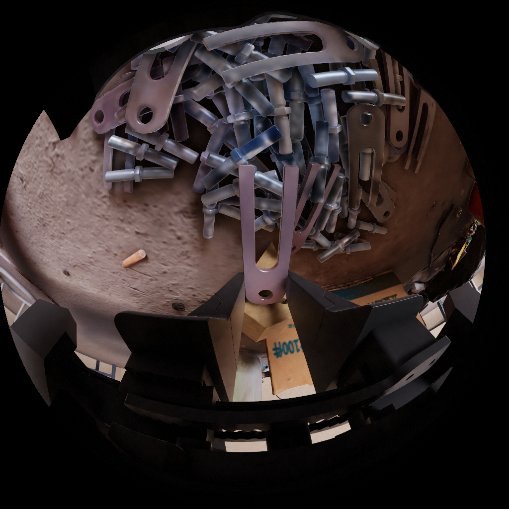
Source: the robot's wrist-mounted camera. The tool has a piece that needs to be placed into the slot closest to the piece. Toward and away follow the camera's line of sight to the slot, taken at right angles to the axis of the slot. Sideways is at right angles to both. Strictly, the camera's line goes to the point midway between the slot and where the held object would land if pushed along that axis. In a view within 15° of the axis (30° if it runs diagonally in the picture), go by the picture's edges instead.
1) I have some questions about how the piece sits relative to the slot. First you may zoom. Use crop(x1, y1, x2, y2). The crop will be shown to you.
crop(210, 170, 390, 350)
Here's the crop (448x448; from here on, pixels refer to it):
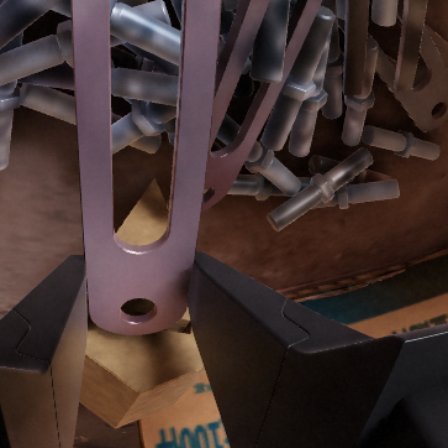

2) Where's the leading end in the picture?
(136, 331)

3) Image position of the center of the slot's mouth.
(145, 320)

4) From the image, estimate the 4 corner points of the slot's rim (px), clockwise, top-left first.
(100, 305), (191, 320), (191, 334), (98, 319)

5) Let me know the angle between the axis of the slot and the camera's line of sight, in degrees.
32 degrees

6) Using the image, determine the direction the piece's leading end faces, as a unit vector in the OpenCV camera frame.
[0.01, 0.83, 0.56]

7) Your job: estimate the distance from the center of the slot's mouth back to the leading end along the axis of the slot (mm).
3.6 mm

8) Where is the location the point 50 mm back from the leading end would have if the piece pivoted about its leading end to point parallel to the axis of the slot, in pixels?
(192, 208)

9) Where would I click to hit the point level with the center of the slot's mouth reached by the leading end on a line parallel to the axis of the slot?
(133, 337)

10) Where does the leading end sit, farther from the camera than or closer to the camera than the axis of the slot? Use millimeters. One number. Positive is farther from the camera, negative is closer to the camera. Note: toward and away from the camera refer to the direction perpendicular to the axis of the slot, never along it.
-7.0

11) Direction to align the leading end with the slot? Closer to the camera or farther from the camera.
Farther

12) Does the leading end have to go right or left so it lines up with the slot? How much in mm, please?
Right, 1.0 mm

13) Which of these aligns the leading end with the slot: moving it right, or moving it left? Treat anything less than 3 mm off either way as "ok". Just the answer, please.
ok

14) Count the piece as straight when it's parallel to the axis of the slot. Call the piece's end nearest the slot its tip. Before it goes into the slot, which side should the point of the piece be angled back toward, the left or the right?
It should be angled back toward the left.

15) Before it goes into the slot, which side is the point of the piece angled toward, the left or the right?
It's angled toward the right.

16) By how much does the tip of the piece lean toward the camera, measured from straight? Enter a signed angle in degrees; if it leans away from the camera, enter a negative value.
7°

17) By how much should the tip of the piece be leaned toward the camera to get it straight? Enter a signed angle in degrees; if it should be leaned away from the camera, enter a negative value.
-7°

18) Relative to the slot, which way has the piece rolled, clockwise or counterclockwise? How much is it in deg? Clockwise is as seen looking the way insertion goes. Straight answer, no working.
Counterclockwise, 7 degrees

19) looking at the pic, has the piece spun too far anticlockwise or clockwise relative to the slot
anticlockwise
